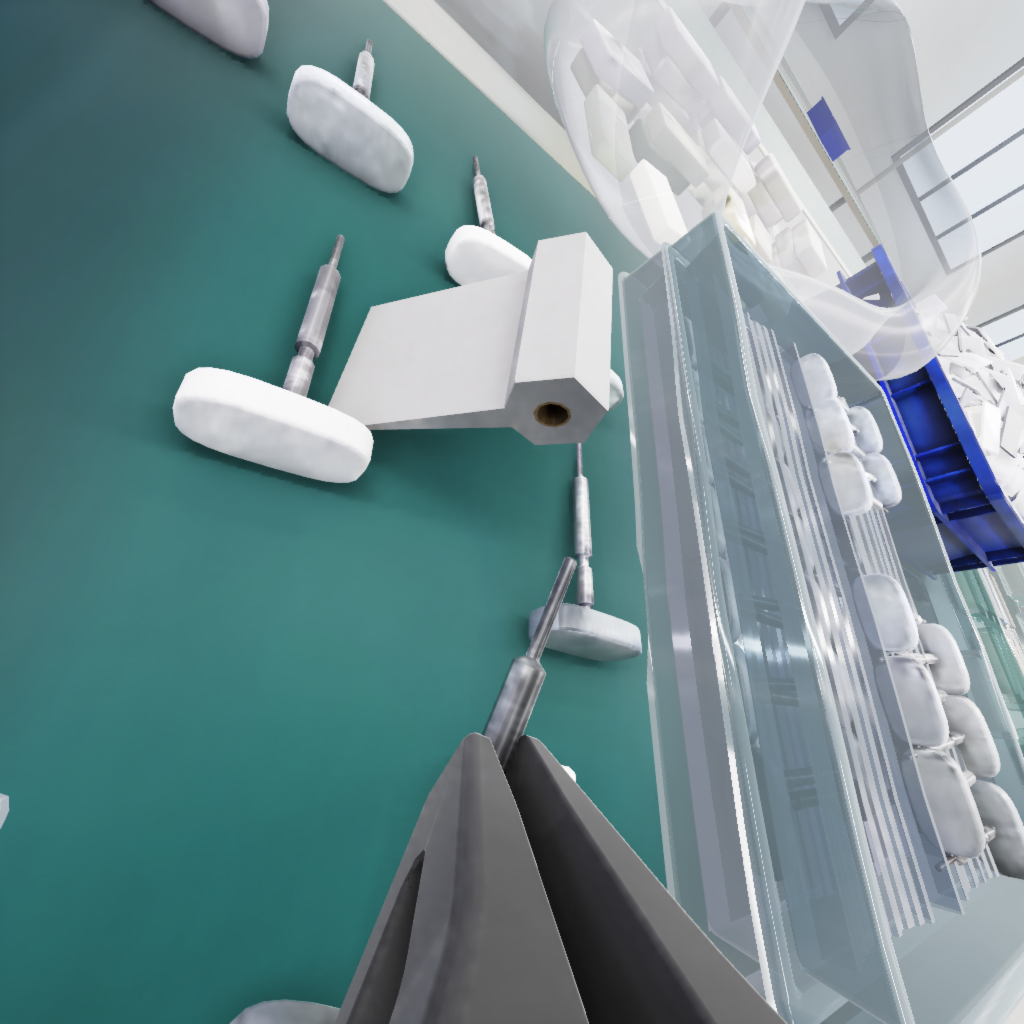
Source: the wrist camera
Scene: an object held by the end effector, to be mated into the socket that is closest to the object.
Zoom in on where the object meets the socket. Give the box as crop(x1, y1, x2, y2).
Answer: crop(380, 360, 800, 780)
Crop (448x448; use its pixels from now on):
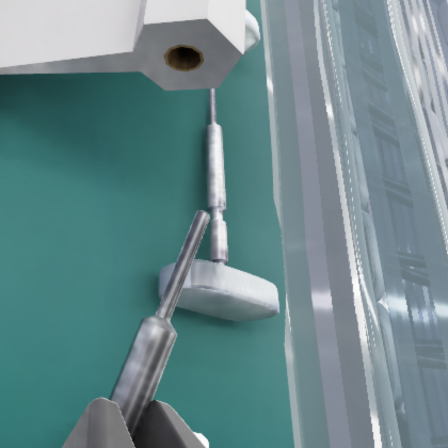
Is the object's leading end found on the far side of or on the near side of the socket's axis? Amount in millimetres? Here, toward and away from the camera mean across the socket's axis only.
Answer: near side, 1.5 mm
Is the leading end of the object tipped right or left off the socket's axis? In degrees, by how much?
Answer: right, 17 degrees
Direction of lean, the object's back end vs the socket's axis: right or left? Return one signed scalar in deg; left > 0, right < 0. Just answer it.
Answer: 17
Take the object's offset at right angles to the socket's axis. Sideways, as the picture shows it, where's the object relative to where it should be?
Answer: Too far right
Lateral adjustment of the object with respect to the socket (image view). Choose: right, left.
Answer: Left
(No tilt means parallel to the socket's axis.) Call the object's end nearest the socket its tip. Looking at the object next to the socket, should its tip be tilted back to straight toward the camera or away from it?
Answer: Its tip should be tilted back away from the camera.
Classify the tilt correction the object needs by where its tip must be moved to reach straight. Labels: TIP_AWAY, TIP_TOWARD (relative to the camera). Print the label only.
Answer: TIP_AWAY
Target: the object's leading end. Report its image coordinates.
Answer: [204, 211]
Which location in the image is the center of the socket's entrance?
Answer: [183, 58]
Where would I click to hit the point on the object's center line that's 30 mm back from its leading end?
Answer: [129, 400]
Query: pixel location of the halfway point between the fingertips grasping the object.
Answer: [111, 432]
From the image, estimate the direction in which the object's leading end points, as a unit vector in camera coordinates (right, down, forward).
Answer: [0.40, -0.87, 0.28]
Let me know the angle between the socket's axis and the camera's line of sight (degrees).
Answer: 49 degrees
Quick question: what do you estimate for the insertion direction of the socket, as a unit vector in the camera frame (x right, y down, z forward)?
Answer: [0.13, -0.88, 0.46]
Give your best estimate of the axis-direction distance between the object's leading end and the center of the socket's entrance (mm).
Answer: 33.1 mm
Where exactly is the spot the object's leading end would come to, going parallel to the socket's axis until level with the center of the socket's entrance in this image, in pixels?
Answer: [214, 55]
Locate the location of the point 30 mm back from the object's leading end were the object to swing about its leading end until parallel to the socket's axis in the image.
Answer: [190, 423]
